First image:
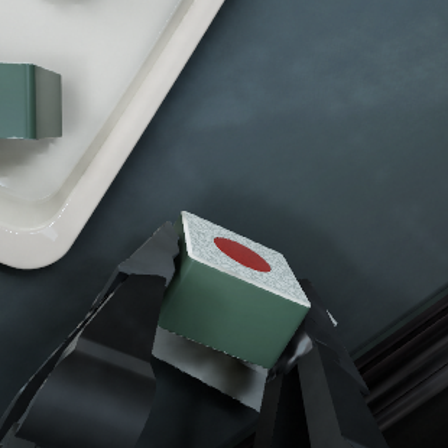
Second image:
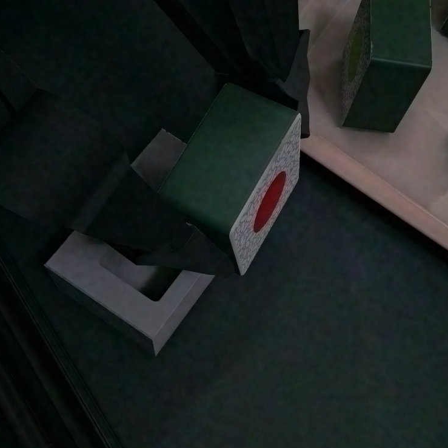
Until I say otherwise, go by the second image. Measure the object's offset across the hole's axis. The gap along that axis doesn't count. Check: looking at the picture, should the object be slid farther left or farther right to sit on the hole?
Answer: Farther left
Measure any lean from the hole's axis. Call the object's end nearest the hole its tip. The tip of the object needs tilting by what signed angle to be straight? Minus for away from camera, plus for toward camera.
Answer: +4.1°
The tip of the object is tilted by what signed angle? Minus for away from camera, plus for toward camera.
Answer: -4.1°
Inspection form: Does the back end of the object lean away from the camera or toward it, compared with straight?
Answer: The back end leans 4.1° toward the camera.
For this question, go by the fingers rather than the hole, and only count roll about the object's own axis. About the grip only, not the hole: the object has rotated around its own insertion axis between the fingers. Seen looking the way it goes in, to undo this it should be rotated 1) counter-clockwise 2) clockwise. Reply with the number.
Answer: 2
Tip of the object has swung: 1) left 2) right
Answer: 2
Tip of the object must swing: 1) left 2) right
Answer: 1
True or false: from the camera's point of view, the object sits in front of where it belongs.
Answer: False
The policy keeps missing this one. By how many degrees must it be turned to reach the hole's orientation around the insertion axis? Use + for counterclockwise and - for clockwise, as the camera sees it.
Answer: -3.9°
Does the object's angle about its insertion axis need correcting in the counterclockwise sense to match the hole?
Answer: No.
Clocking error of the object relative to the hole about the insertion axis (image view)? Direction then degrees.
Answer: CCW 3.9 deg
